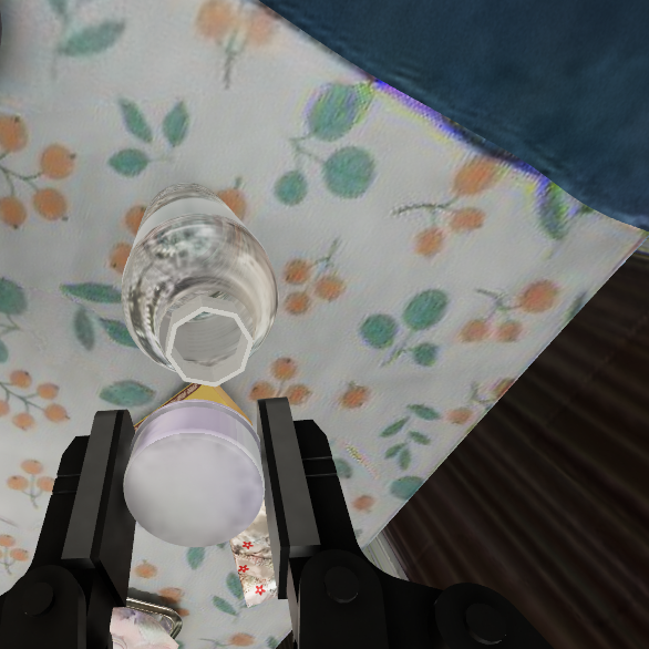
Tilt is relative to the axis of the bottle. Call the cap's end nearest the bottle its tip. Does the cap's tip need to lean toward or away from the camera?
It needs to lean toward the camera.

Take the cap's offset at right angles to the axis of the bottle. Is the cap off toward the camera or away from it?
away

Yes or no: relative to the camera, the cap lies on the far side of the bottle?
Yes

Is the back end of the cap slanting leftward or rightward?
It slants leftward.

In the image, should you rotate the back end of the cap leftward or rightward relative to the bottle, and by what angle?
Rightward, 4°

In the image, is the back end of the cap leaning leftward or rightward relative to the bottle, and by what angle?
Leftward, 4°

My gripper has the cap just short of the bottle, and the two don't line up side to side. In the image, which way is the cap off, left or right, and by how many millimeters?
Left, 7.1 mm

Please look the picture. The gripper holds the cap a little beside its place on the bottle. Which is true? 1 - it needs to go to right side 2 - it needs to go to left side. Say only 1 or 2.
1
